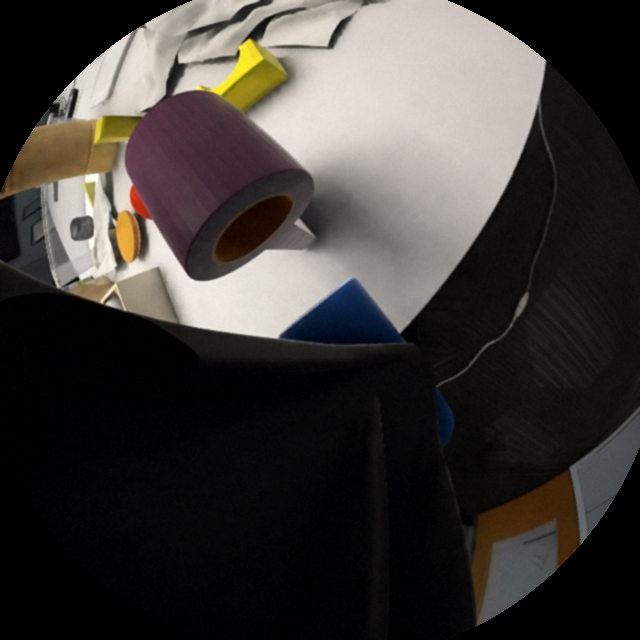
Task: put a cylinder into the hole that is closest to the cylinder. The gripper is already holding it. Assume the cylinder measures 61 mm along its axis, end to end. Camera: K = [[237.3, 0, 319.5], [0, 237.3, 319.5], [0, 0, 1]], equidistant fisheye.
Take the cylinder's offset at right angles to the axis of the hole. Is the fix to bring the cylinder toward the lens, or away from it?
Away from the lens, 3.0 mm.

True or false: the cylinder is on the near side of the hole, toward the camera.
True
